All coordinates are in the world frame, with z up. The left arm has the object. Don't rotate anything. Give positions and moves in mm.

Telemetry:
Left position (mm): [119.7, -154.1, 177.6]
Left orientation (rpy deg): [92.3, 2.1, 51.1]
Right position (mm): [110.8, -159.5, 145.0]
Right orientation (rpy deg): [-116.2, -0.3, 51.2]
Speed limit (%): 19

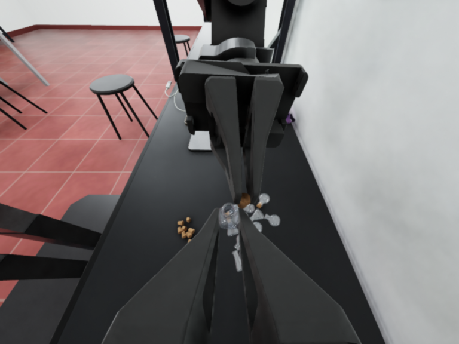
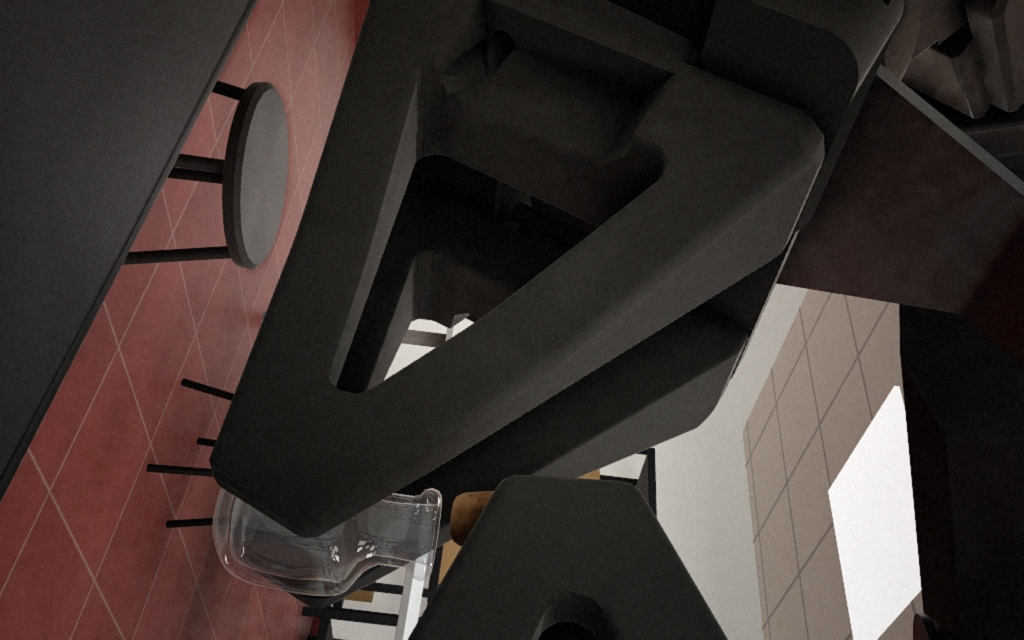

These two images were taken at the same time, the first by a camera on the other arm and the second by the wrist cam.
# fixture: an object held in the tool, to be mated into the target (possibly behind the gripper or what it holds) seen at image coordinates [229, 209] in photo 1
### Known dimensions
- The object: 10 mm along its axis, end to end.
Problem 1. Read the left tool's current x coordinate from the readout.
119.7
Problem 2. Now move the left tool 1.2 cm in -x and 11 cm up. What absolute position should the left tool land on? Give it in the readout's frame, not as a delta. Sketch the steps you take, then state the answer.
Now at [119.7, -154.1, 177.6]
Move by [-12.0, 0.0, 110.0]
x: 119.7 - 12.0 = 107.7
y: -154.1 + 0.0 = -154.1
z: 177.6 + 110.0 = 287.6
Answer: [107.7, -154.1, 287.6]
